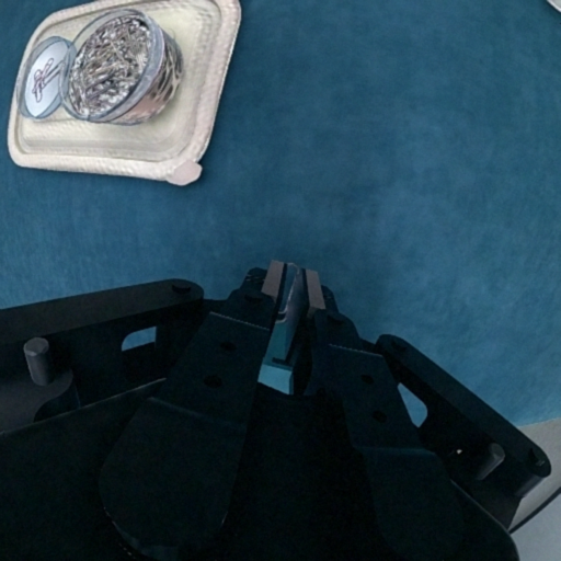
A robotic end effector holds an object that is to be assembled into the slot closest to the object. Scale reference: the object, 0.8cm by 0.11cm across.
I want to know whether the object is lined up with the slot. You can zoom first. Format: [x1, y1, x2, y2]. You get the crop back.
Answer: [180, 260, 340, 420]
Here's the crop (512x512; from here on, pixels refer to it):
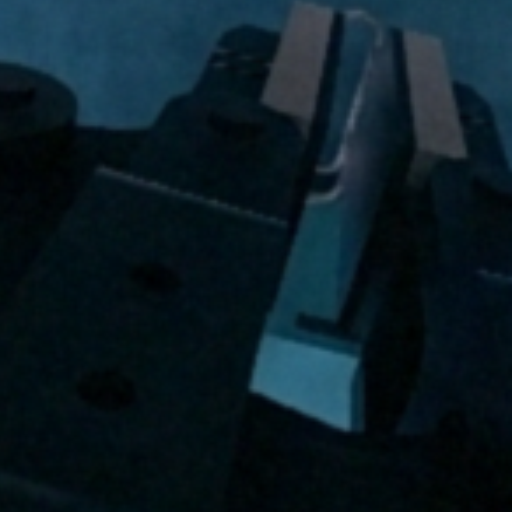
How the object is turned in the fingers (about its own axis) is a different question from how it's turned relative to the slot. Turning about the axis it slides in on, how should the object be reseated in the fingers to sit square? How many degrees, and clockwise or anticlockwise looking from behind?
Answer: 13 degrees clockwise
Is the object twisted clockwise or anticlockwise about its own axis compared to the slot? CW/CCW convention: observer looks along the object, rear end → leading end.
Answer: anticlockwise
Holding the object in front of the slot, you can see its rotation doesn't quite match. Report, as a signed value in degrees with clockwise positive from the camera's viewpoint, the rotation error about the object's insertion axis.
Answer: -14 degrees
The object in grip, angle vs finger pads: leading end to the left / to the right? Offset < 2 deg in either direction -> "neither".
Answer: neither
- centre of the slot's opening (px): (329, 328)
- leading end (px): (310, 202)
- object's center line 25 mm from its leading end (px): (360, 35)
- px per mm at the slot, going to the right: 6.6
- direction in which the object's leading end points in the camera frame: [-0.26, 0.92, 0.30]
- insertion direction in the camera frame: [-0.26, 0.89, 0.37]
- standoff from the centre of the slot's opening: 20 mm
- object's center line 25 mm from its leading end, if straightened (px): (359, 39)
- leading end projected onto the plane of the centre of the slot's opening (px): (277, 314)
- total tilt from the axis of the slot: 4 deg
